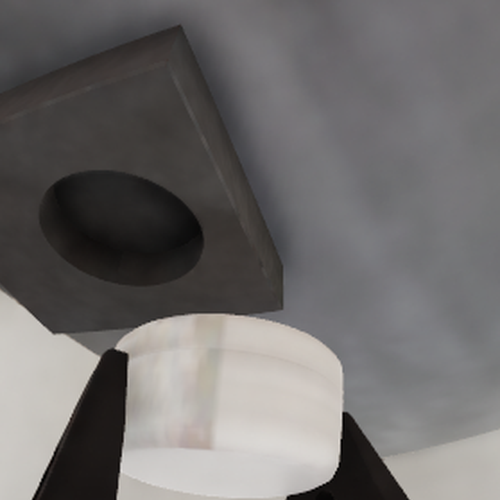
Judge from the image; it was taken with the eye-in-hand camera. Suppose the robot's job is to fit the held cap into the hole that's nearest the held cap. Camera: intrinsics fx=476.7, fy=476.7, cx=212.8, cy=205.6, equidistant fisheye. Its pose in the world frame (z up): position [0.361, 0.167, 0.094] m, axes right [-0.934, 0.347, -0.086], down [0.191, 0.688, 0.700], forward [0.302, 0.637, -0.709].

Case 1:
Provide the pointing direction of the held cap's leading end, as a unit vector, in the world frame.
[-0.01, 0.01, -1.00]

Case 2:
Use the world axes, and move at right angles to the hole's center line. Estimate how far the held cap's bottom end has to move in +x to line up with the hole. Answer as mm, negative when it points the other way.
31

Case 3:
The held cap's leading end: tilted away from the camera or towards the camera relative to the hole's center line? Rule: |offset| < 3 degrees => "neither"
neither

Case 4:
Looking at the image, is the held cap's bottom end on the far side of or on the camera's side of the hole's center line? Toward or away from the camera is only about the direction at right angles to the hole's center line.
camera's side

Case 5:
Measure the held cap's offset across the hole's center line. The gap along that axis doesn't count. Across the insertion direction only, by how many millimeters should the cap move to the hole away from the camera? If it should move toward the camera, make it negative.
+13 mm

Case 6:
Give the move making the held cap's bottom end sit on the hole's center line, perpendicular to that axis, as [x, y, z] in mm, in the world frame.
[30.5, -3.1, 0.0]

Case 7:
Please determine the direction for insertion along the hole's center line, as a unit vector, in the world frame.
[0.00, 0.00, -1.00]

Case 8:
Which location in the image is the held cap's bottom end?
(227, 371)

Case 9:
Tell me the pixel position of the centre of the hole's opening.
(119, 235)

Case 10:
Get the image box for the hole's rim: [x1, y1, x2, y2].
[38, 170, 203, 286]

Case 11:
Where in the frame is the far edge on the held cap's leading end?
(208, 409)

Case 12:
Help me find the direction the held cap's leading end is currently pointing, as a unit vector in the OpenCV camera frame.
[0.10, -0.70, 0.71]

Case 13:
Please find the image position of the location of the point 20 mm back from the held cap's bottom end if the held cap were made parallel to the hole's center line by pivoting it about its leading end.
(218, 475)

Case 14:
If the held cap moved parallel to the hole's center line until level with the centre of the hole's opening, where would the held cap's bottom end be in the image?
(238, 222)
